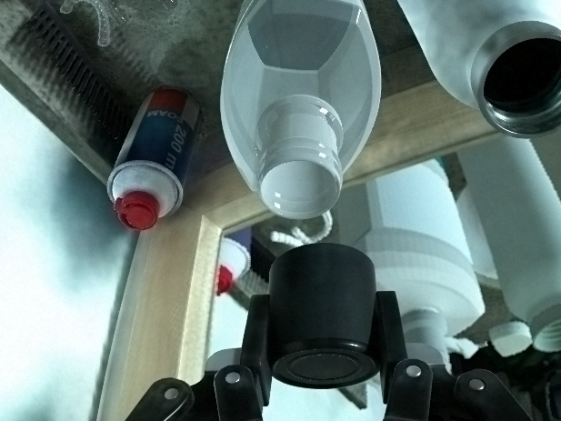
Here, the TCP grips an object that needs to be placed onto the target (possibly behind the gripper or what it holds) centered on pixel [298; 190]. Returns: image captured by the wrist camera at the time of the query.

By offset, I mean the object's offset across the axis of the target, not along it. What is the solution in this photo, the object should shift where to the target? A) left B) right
A
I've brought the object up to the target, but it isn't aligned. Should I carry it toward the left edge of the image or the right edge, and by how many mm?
The left edge, 8.6 mm
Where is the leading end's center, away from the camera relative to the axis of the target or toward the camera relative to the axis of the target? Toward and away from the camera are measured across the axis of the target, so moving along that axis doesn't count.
away
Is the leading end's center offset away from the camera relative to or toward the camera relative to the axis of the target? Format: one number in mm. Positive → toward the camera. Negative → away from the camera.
-14.5
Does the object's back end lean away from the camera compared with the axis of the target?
yes
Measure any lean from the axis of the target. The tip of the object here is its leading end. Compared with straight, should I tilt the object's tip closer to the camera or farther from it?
Farther from the camera.
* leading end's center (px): (322, 273)
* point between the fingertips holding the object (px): (323, 309)
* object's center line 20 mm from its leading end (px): (323, 318)
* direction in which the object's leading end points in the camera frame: [0.00, -0.88, 0.47]
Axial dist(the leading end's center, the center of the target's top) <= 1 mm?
no
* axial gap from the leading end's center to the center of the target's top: 32.7 mm
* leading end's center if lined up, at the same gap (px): (299, 249)
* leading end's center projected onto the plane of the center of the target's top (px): (319, 215)
